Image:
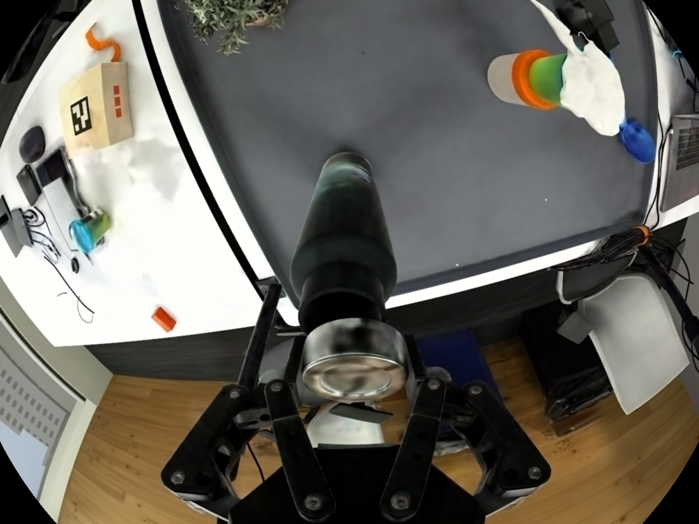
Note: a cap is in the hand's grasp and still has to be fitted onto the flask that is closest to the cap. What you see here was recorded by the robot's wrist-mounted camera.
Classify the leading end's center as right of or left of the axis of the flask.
Right
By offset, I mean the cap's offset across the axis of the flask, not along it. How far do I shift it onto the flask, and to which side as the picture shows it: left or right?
7.0 mm to the left
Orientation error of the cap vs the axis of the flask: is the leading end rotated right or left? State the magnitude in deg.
0 deg
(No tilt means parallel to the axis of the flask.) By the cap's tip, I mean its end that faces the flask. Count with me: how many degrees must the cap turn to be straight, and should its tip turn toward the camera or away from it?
3 degrees, away from the camera.
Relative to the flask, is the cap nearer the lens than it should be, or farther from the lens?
Farther
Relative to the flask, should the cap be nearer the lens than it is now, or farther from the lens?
Nearer
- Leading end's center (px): (354, 348)
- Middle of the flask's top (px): (342, 321)
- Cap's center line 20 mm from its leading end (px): (355, 379)
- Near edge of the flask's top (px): (341, 287)
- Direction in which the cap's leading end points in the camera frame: [0.00, -0.62, 0.79]
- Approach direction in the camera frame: [0.00, -0.58, 0.82]
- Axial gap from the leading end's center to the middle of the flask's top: 7.4 mm
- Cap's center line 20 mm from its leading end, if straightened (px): (355, 379)
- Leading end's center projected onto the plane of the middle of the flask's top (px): (354, 339)
